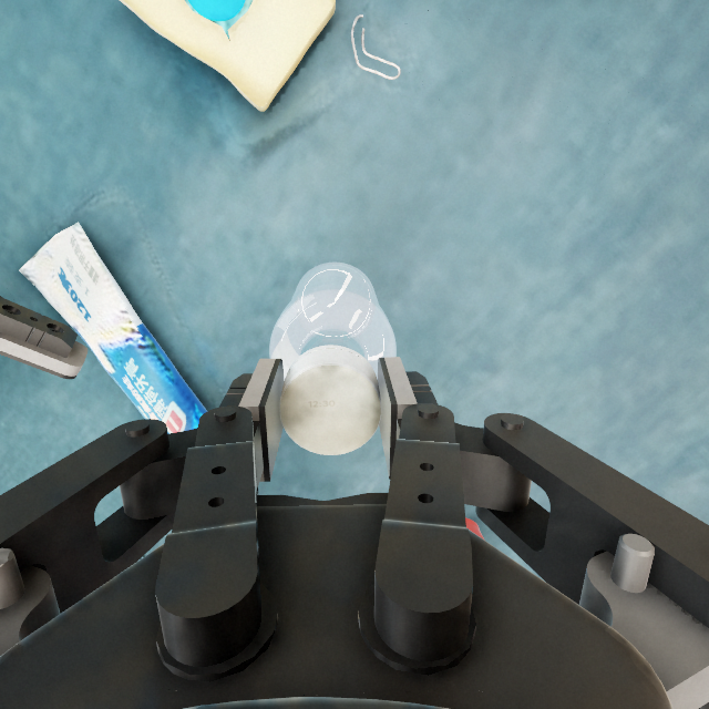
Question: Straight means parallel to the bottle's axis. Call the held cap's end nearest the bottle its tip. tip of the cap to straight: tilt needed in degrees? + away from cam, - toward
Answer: +5°

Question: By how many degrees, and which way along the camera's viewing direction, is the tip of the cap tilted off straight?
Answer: 5° toward the camera

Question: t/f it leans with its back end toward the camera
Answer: false
